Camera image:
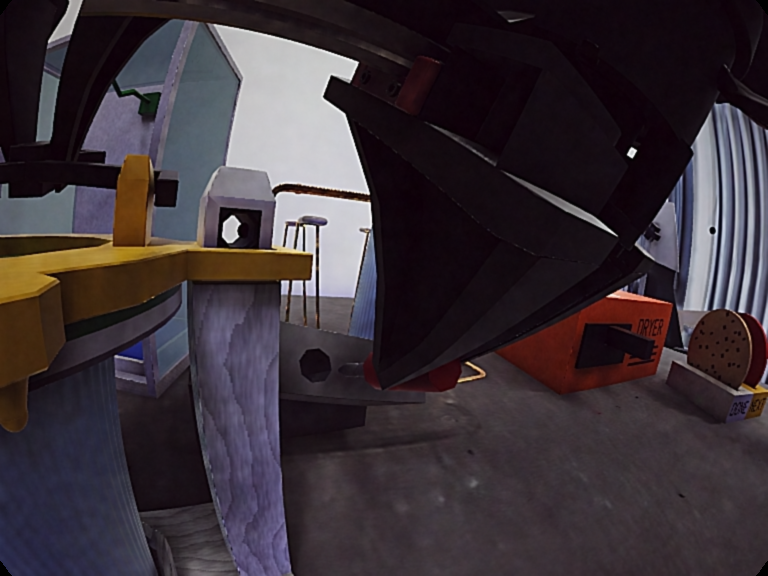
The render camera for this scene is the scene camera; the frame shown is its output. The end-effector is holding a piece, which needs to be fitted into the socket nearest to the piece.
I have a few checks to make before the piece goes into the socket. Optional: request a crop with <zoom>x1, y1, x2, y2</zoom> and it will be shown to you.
<zoom>260, 330, 390, 460</zoom>
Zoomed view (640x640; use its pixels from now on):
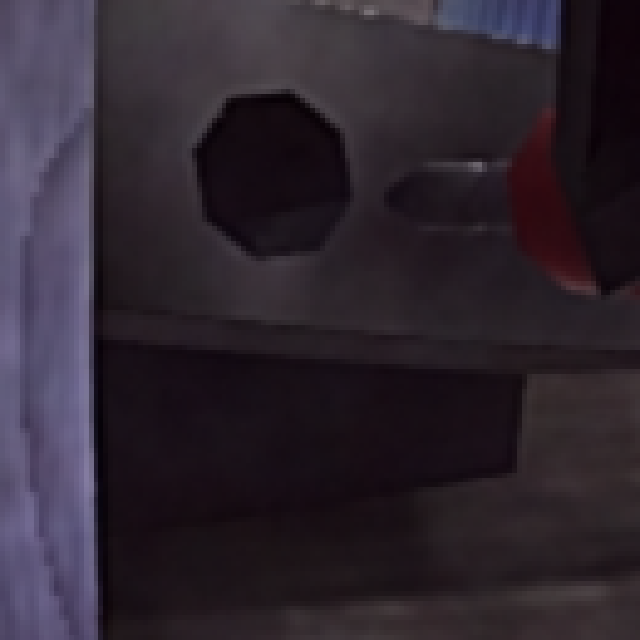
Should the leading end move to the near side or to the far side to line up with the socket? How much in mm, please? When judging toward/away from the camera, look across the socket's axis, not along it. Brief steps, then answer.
Leading end at [396, 198], socket at [274, 174]
Gap along the axis ≈ 2.6 mm
Pushed straight in, it lands at [383, 200]
Its miss has a component of 99.1 px to the far side
Scale that way ≈ 9.52 px/mm
Offset = 99.1 / 9.52 = 10.4 mm
Final answer: 10.4 mm to the near side
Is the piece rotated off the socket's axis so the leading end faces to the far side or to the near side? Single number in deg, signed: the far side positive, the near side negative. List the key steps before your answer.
If it were straight, the piece would be seen about 29° from end-on
It's seen about 27° from end-on
Its tail end leans 29 - 27 = 2° to the near side, so its leading end points to the far side
Final answer: 2
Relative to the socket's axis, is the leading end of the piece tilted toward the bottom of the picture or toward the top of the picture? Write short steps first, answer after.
Leading end at [396, 198]
20 mm back along its center line: [505, 197]
If it were straight, that would be at [510, 174]
The difference has a component of 21.0 px toward the bottom of the picture
At about 11.98 px/mm, that's 21.0 / 11.98 = 1.8 mm
Its tail end leans asin(1.8 / 20) = 5° that way, so its leading end points toward the top of the picture
Final answer: up
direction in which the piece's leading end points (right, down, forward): [-0.57, 0.22, 0.79]
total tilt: 6 degrees
